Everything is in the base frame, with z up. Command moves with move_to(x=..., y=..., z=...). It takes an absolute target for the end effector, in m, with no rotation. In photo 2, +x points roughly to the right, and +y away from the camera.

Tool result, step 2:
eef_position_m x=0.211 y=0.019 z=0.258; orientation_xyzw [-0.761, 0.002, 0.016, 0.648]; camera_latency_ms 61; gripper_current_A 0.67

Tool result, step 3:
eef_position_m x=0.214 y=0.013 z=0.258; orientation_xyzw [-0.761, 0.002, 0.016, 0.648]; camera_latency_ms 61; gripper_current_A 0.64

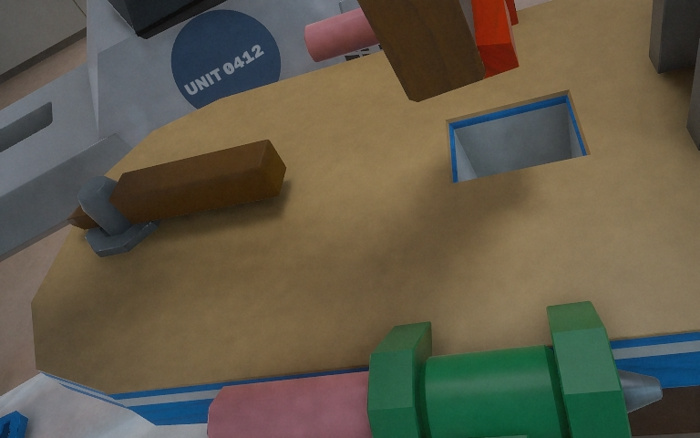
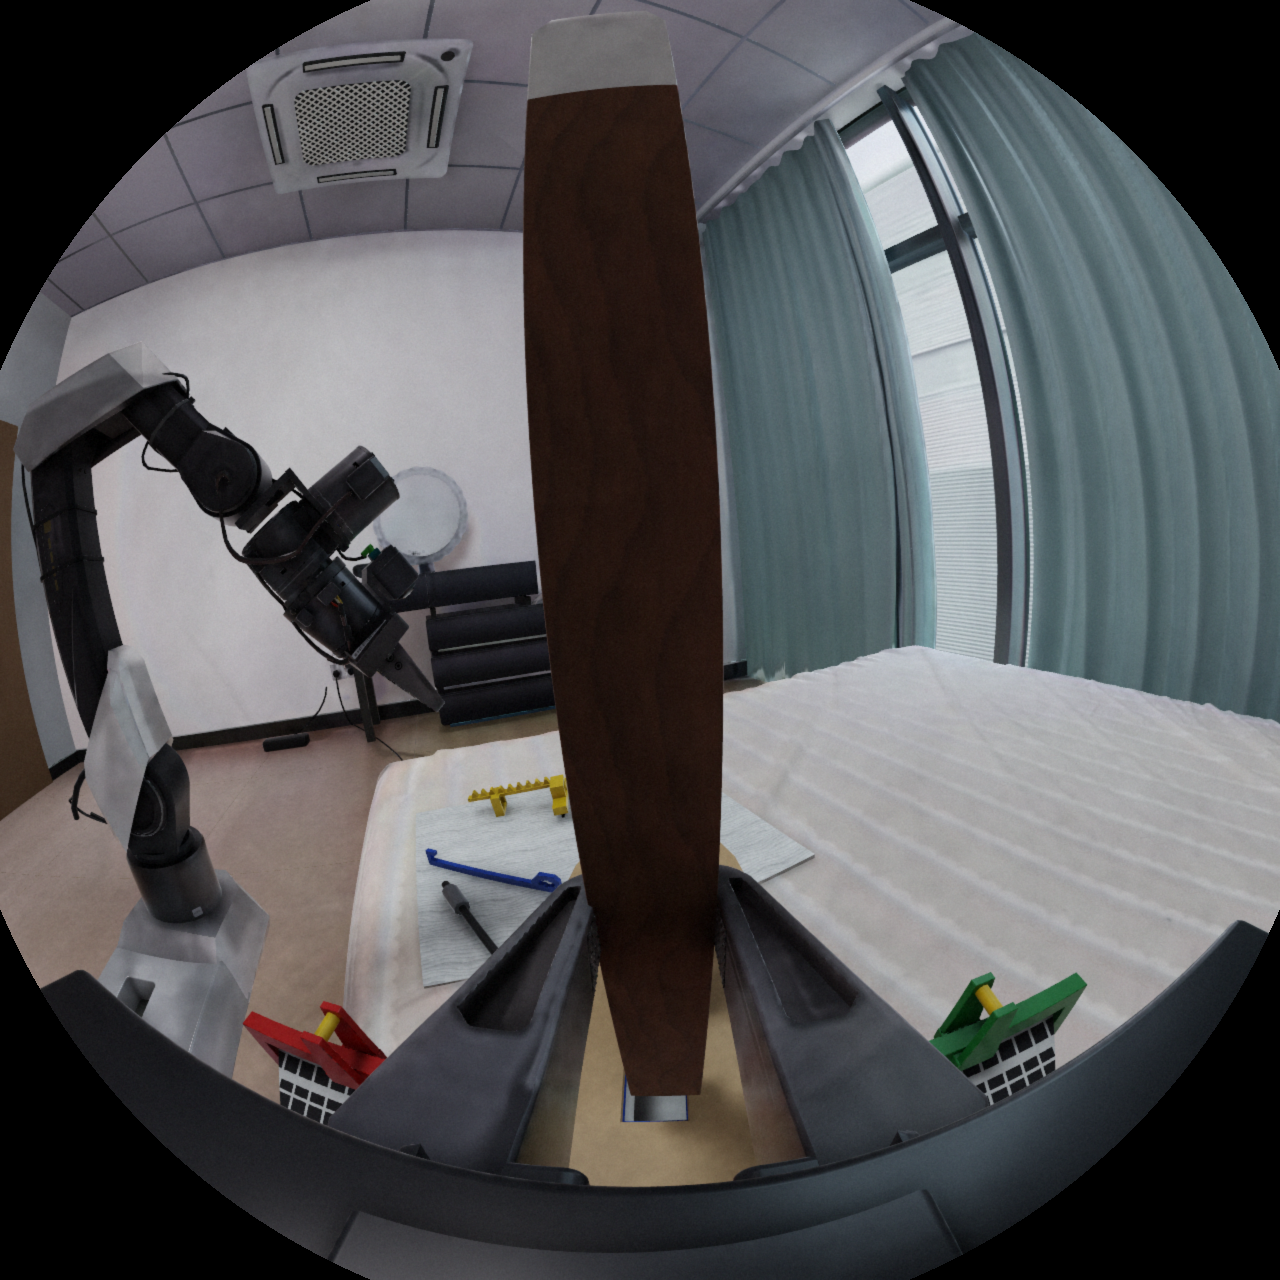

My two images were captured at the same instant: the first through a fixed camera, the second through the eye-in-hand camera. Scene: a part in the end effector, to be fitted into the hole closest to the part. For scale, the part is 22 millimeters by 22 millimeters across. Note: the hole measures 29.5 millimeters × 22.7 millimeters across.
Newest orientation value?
[-0.761, 0.002, 0.016, 0.648]
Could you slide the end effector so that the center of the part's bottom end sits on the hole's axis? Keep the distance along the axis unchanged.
move_to(x=0.209, y=0.019, z=0.258)
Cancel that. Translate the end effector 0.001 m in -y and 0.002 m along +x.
move_to(x=0.216, y=0.012, z=0.258)
